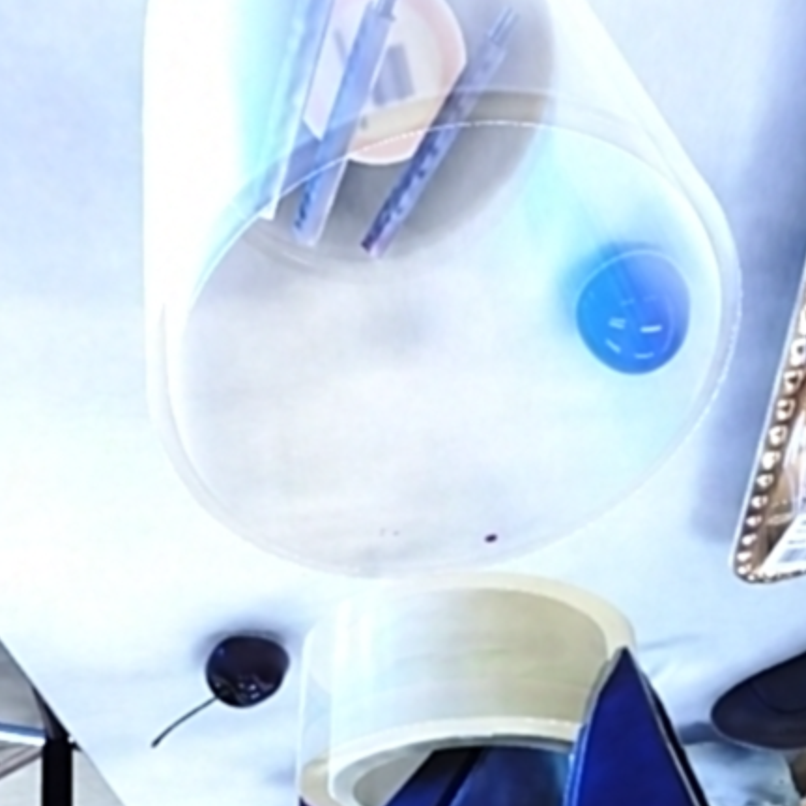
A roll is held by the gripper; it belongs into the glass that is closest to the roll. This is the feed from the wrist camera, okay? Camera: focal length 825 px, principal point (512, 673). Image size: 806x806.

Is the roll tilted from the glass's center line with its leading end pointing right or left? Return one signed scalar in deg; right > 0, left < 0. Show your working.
Leading end at (472, 659)
10 mm back along its center line: (475, 733)
If it were straight, that would be at (490, 729)
The difference has a component of 15.5 px left
At about 8.3 px/mm, that's 15.5 / 8.3 = 1.9 mm
Its back end leans asin(1.9 / 10) = 11° that way, so its leading end points right
=> 11
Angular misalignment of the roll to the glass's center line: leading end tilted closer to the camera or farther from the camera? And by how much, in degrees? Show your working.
Leading end at (472, 659)
10 mm back along its center line: (475, 733)
If it were straight, that would be at (490, 729)
The difference has a component of 0.4 px farther from the camera
At about 3.37 px/mm, that's 0.4 / 3.37 = 0.1 mm
Its back end leans asin(0.1 / 10) = 1° that way, so its leading end points closer to the camera
=> Closer, 1°
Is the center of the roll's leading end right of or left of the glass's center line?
Left
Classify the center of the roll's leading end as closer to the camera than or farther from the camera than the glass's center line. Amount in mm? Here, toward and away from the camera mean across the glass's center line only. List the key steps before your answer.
Leading end at (472, 659), glass at (463, 409)
Gap along the axis ≈ 34.3 mm
Pushed straight in, it lands at (419, 458)
Its miss has a component of 35.3 px farther from the camera
Scale that way ≈ 5.14 px/mm
Offset = 35.3 / 5.14 = 6.9 mm
=> Farther, 6.9 mm
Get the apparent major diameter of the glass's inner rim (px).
564 px
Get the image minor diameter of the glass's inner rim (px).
431 px
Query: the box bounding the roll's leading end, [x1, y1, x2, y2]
[303, 568, 635, 723]
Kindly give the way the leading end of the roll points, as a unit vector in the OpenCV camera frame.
[-0.06, -0.90, 0.44]
